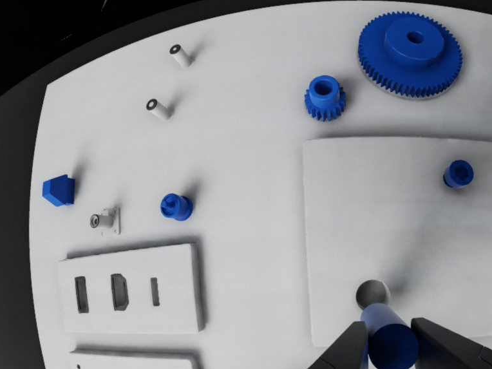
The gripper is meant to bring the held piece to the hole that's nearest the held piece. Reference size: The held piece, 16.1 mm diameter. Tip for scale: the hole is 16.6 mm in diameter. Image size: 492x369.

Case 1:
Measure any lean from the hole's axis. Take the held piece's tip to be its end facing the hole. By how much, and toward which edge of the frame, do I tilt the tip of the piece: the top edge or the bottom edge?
1.5° toward the top edge
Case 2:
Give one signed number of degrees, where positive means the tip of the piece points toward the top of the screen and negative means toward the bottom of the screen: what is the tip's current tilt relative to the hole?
-1.5
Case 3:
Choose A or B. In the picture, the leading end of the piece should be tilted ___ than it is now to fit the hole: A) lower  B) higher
B
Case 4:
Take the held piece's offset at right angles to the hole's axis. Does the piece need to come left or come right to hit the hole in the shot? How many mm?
Left, 0.9 mm
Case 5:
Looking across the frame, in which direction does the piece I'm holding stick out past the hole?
To the right.
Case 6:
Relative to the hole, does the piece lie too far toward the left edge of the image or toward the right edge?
It lies too far toward the right edge.
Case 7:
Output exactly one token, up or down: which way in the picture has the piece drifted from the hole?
down
